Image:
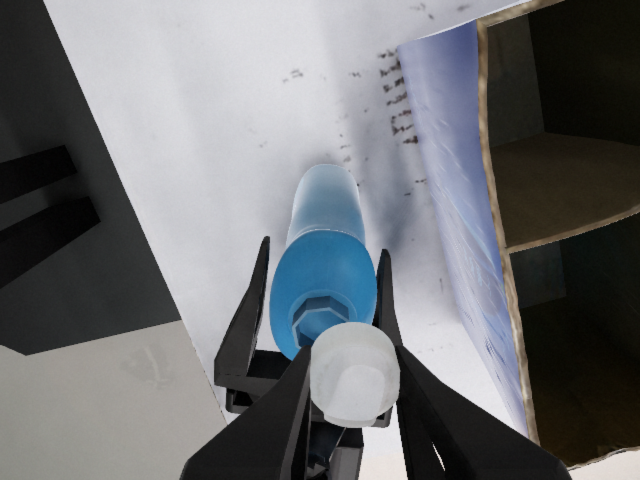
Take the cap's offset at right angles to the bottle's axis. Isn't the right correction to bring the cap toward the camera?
No

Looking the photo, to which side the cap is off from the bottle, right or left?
Right

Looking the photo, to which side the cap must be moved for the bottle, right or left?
Left
